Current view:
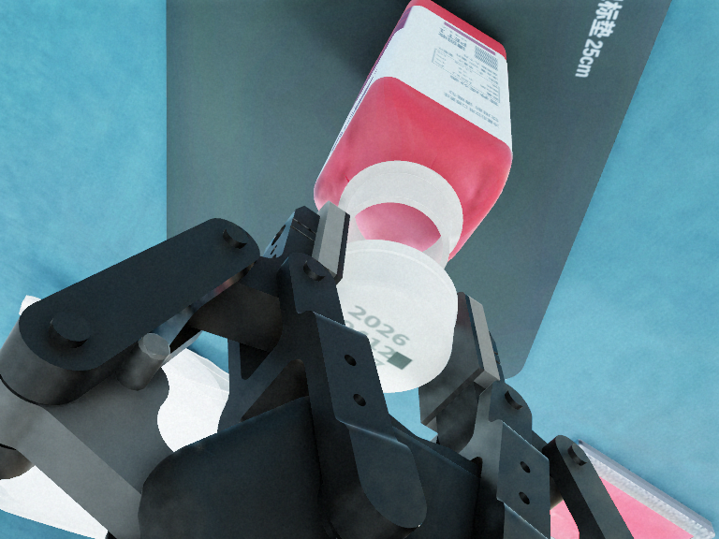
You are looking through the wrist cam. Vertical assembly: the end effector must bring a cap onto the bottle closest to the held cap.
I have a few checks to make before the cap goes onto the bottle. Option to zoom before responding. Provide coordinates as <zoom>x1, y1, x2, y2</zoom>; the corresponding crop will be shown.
<zoom>270, 120, 530, 380</zoom>
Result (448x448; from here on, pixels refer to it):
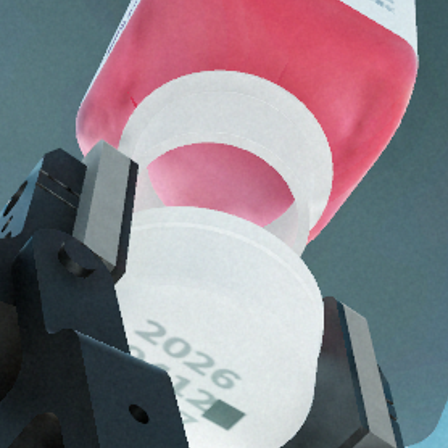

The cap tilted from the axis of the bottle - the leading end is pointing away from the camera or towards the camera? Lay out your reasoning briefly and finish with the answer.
Leading end at [194, 307]
10 mm back along its center line: [184, 352]
If it were straight, that would be at [185, 346]
The difference has a component of 6.5 px away from the camera
At about 5.24 px/mm, that's 6.5 / 5.24 = 1.2 mm
Its rear end leans asin(1.2 / 10) = 7° that way, so its leading end points towards the camera
So: towards

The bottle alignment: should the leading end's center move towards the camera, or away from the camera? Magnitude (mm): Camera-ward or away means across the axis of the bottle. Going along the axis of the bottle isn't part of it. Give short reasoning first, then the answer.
Leading end at [194, 307], bottle at [212, 219]
Gap along the axis ≈ 26.1 mm
Pushed straight on, it lands at [213, 220]
Its miss has a component of 0.6 px away from the camera
Scale that way ≈ 4.86 px/mm
Offset = 0.6 / 4.86 = 0.1 mm
So: towards, 0.1 mm

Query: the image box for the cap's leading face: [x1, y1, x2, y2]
[69, 205, 324, 396]
